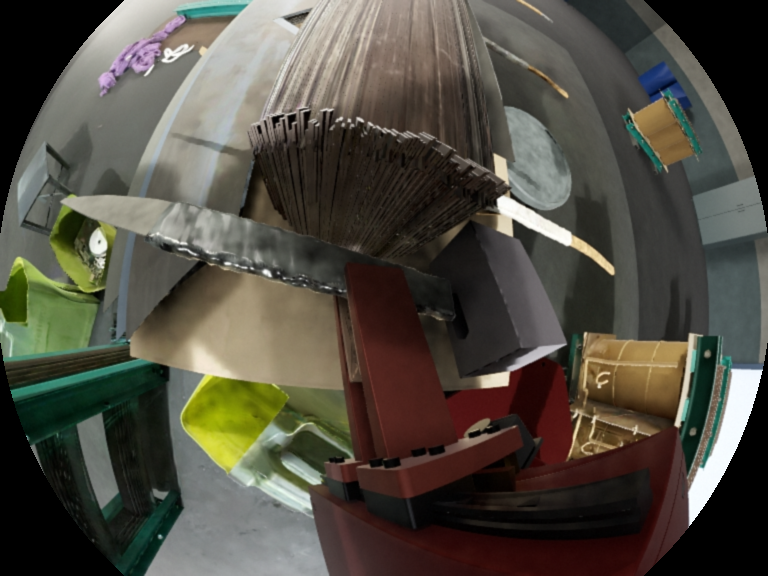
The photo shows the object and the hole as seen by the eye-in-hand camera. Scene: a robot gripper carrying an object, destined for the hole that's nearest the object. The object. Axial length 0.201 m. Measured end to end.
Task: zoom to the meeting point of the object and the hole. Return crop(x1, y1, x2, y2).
crop(270, 100, 550, 380)
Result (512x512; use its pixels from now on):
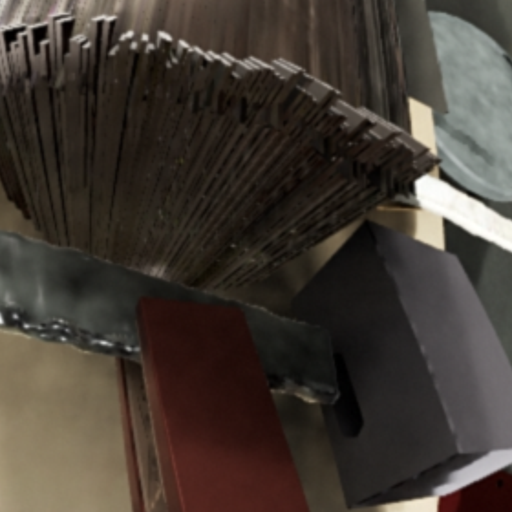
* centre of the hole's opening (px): (341, 395)
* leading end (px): (331, 367)
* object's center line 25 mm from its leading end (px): (244, 342)
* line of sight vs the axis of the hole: 47.3°
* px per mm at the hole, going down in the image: 3.9
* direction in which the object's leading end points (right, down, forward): [0.91, 0.25, 0.34]
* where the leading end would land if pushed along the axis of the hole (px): (341, 368)
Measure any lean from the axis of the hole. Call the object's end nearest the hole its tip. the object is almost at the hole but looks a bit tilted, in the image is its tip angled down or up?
its tip is angled down.
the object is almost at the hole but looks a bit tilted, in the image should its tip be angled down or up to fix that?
its tip should be angled up.
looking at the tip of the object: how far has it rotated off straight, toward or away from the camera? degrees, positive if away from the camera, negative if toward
-6.2°
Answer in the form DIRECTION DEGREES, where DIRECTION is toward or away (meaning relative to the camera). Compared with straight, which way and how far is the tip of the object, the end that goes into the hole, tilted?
toward 6.2
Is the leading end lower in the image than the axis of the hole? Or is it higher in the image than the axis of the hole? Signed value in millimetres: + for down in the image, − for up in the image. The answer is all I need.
-7.0
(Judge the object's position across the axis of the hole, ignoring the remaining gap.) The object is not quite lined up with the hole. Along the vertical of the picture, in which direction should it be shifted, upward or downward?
Downward
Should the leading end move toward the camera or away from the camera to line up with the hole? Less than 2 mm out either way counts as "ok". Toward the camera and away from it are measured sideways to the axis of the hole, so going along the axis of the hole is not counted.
ok
